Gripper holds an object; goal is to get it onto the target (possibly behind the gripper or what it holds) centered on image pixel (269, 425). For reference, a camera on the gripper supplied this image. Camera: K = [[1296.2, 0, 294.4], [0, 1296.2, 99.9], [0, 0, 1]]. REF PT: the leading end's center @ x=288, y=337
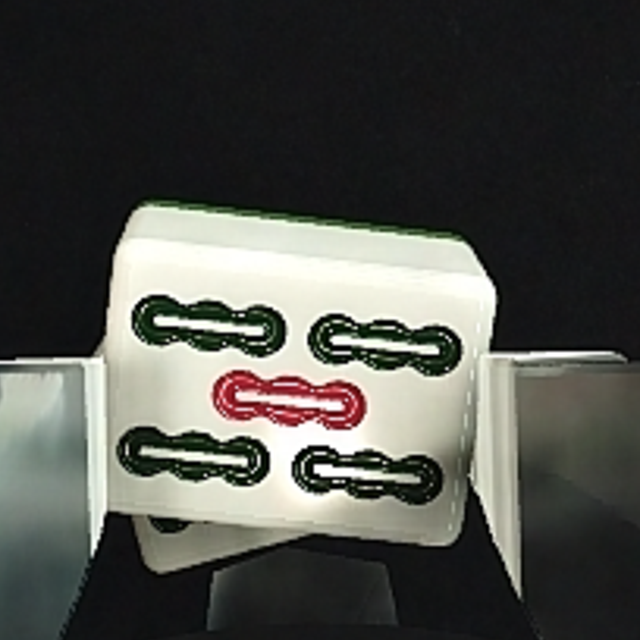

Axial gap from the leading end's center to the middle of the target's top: 9 mm
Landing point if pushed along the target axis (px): x=288, y=322
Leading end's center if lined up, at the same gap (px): x=269, y=445
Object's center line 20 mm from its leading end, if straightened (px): x=289, y=373
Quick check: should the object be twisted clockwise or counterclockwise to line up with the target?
counterclockwise
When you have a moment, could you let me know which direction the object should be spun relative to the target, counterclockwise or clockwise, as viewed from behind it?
Counterclockwise
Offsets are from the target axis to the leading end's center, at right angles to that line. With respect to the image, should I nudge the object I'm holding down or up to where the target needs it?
down
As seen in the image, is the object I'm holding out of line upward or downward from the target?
upward
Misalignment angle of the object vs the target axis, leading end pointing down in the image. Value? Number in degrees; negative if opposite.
-7
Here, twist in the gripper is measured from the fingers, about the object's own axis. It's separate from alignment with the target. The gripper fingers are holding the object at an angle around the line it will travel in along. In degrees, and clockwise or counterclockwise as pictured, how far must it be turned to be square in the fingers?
7 degrees, counterclockwise
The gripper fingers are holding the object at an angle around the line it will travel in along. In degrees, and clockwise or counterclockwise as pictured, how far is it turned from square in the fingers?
7 degrees, clockwise
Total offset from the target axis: 15 mm
